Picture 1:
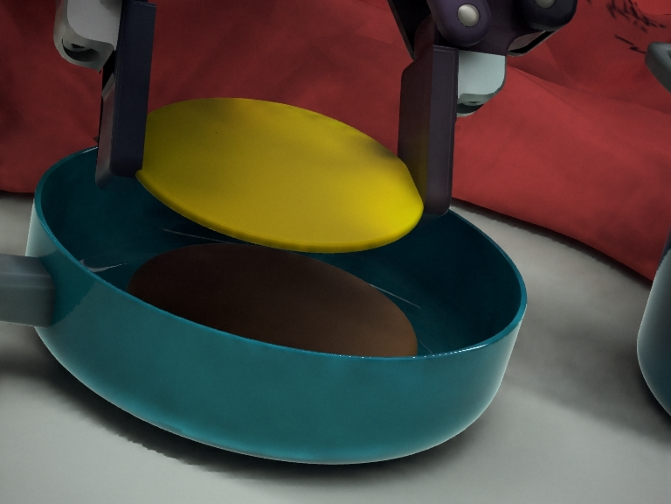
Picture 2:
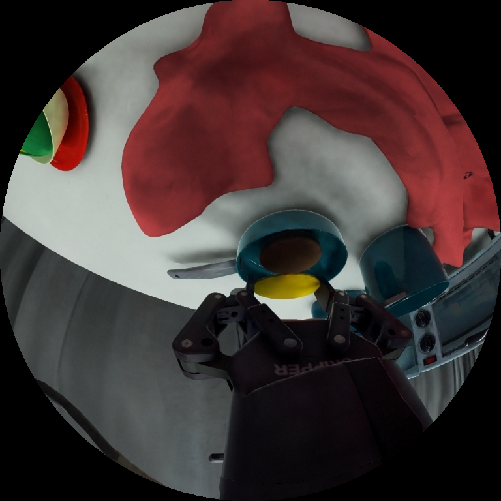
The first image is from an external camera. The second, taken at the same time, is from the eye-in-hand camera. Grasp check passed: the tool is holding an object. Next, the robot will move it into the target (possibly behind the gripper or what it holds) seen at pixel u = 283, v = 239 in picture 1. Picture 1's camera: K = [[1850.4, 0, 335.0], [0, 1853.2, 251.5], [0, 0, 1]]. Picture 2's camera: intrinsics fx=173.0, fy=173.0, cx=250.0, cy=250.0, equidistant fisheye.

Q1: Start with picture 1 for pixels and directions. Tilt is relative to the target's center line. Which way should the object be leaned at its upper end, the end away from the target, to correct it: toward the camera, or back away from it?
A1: Back away from it

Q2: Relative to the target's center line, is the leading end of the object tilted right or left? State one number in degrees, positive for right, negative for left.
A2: -1

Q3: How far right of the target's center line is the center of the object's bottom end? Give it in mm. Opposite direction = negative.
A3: -5.0

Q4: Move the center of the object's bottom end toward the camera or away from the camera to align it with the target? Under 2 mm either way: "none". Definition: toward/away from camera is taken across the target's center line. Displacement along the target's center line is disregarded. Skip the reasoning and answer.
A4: Away

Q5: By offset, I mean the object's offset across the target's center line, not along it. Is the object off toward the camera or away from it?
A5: toward

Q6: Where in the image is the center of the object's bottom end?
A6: (275, 175)

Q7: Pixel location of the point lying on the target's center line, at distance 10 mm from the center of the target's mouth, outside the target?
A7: (292, 198)

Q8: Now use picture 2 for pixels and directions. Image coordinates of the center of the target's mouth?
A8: (292, 268)

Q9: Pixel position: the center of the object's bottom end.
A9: (286, 286)

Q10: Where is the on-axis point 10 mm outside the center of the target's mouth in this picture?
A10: (293, 277)

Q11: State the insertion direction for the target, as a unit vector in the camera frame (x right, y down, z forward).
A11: [0.04, -0.79, 0.62]

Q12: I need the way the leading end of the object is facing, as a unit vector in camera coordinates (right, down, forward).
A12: [0.04, -0.83, 0.55]

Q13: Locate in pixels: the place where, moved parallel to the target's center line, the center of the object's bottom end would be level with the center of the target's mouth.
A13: (285, 271)

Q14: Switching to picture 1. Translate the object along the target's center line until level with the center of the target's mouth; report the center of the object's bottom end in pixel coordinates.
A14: (258, 246)

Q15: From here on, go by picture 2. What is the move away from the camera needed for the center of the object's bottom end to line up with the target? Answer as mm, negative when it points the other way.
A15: -4.1
